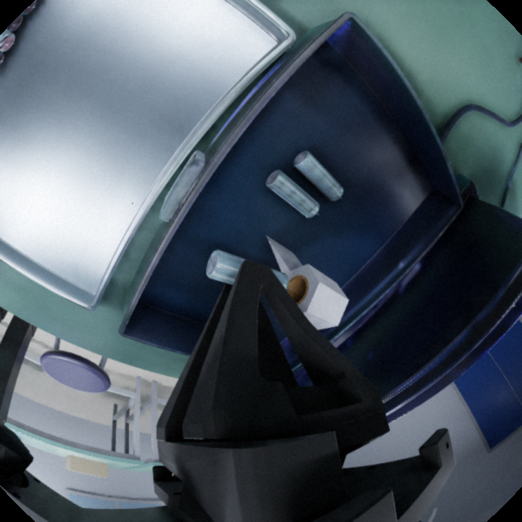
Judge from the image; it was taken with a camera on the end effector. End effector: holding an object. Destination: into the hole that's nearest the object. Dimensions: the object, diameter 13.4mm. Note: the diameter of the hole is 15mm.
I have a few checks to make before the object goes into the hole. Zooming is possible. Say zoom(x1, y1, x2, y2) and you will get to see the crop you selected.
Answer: zoom(220, 200, 350, 330)
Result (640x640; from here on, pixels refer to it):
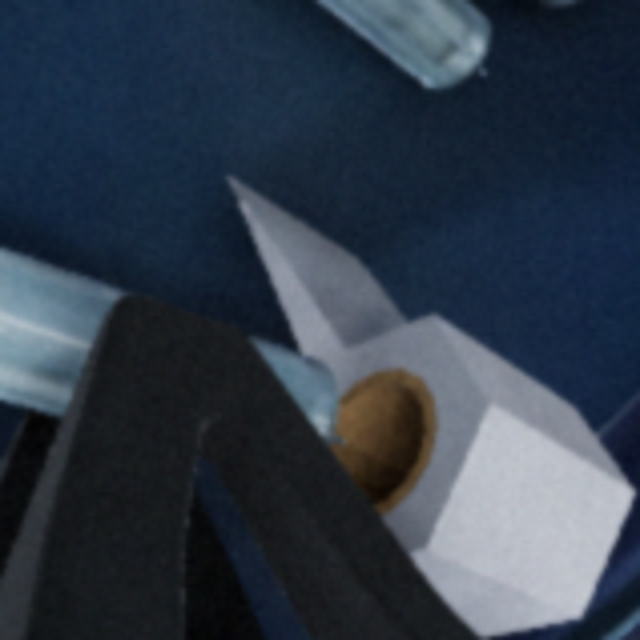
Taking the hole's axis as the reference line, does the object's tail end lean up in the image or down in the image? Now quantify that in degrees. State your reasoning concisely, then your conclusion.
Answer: Leading end at x=333, y=429
30 mm back along its center line: x=95, y=354
If it were straight, that would be at x=119, y=318
The difference has a component of 43.4 px down in the image
At about 10.34 px/mm, that's 43.4 / 10.34 = 4.2 mm
Its tail end leans asin(4.2 / 30) = 8° that way, so its leading end points up in the image
Answer: Down, 8°
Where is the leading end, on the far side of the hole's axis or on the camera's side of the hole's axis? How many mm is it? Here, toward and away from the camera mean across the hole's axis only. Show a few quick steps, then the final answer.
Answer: Leading end at x=333, y=429, hole at x=372, y=445
Gap along the axis ≈ 4.5 mm
Pushed straight in, it lands at x=359, y=443
Its miss has a component of 11.5 px away from the camera
Scale that way ≈ 5.98 px/mm
Offset = 11.5 / 5.98 = 1.9 mm
Answer: Far side, 1.9 mm
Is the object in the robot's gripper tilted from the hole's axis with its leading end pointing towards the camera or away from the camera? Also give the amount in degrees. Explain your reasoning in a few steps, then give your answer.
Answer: If it were straight, the object would be seen about 50° from end-on
It's seen about 53° from end-on
Its tail end leans 53 - 50 = 3° away from the camera, so its leading end points towards the camera
Answer: Towards, 3°
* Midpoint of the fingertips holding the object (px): x=136, y=363
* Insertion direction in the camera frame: [0.74, 0.42, 0.53]
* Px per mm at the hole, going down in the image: 9.0
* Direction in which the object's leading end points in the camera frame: [0.82, 0.30, 0.48]
